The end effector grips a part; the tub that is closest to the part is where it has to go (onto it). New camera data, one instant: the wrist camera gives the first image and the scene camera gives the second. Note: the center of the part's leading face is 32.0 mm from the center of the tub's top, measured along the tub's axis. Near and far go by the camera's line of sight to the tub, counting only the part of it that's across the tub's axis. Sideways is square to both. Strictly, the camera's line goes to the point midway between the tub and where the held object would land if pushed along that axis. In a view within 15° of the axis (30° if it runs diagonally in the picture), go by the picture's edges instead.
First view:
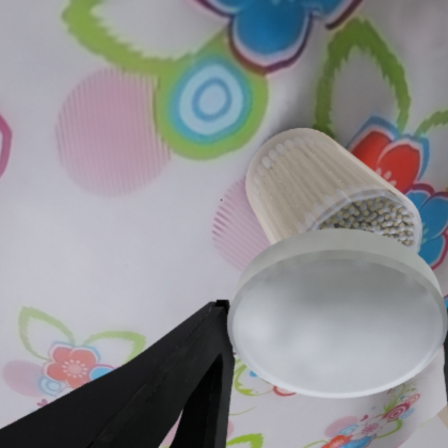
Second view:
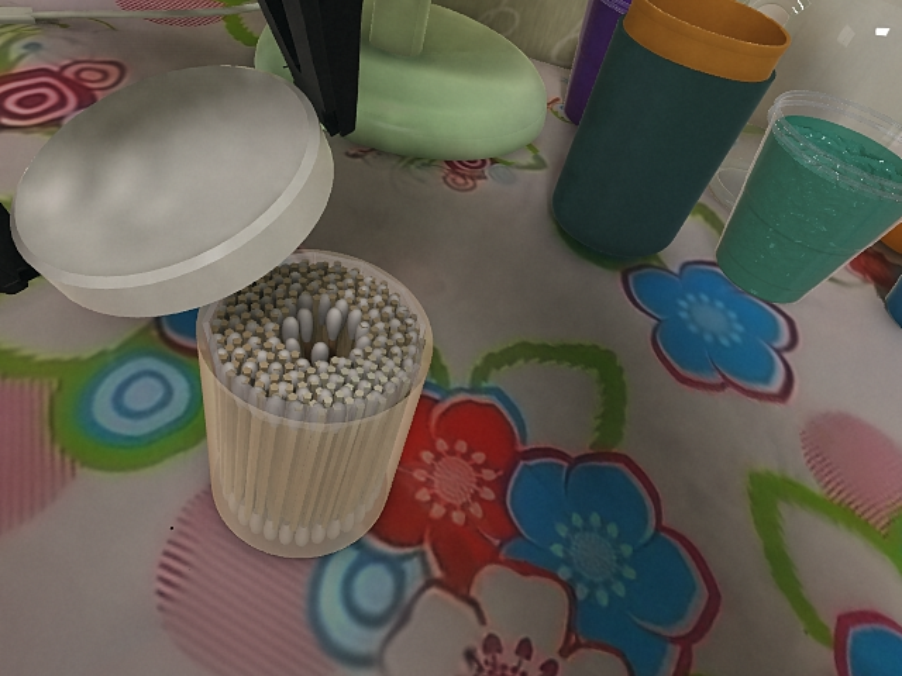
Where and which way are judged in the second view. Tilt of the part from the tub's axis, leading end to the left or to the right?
right
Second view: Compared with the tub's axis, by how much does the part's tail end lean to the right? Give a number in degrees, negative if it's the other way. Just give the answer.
-22
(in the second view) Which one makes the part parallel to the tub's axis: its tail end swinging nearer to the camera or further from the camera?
further
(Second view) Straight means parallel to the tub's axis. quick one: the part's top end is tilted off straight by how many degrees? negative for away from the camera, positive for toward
+8°
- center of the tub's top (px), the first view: (362, 257)
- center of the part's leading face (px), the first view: (338, 316)
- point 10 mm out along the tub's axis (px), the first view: (375, 272)
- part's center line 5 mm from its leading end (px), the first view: (338, 330)
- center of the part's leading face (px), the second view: (188, 195)
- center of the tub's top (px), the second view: (319, 323)
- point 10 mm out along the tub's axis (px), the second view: (322, 292)
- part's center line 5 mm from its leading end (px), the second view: (175, 175)
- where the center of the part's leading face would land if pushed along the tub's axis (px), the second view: (199, 315)
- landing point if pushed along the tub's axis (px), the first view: (296, 251)
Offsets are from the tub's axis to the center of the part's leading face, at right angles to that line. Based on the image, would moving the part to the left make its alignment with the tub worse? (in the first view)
Yes
